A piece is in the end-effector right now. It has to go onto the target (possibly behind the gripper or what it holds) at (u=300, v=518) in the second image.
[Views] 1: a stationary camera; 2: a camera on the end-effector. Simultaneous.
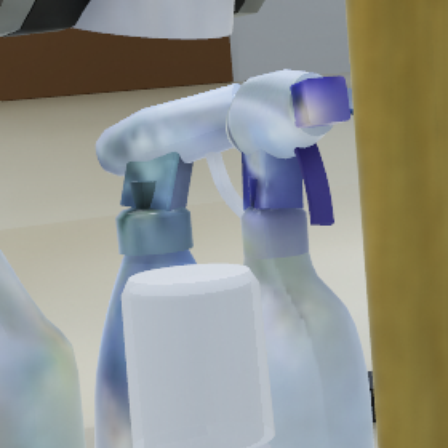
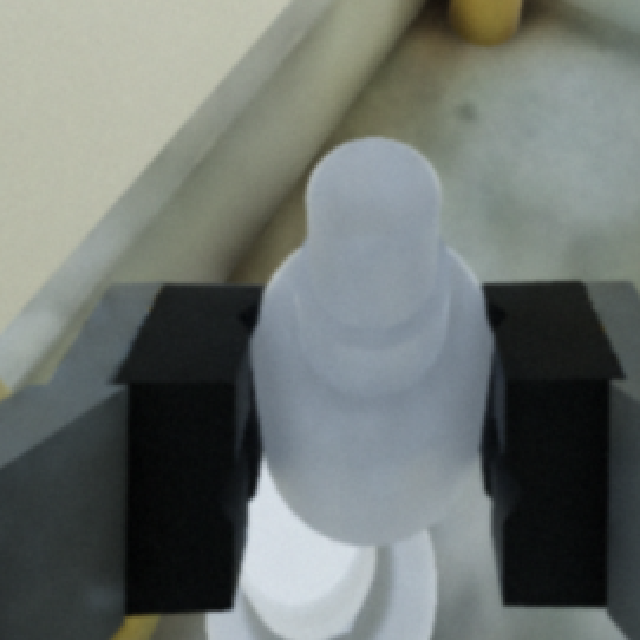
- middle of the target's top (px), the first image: (189, 273)
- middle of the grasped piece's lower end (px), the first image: (139, 23)
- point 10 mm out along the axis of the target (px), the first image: (182, 195)
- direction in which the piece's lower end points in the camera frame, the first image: [-0.11, 0.96, 0.27]
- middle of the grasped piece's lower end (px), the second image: (372, 409)
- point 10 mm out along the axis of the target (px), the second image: (293, 500)
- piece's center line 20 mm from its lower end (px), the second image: (373, 290)
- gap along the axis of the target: 32 mm
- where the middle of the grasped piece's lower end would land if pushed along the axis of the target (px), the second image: (375, 484)
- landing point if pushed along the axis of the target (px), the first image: (164, 287)
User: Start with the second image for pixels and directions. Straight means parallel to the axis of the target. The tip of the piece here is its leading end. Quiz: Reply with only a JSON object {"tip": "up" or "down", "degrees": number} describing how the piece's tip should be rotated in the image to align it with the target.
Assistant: {"tip": "up", "degrees": 11}
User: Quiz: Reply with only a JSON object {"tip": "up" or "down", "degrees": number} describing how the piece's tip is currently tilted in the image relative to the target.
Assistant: {"tip": "down", "degrees": 11}
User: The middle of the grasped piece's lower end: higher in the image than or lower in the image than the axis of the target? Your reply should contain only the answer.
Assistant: higher
